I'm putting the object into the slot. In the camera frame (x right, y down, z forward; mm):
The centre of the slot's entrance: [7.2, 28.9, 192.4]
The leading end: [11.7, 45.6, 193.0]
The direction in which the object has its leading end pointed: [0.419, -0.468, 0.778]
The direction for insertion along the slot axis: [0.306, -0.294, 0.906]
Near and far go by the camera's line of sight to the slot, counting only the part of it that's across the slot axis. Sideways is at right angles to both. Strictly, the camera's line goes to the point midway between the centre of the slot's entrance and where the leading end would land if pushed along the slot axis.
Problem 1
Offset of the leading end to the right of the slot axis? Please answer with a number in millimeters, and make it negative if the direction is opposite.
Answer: +11.8

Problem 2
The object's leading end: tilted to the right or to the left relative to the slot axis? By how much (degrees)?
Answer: right, 1.8°

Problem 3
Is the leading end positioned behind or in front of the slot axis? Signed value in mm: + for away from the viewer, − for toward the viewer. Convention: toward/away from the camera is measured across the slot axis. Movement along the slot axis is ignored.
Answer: +12.2

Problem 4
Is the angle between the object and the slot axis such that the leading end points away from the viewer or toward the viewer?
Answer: toward
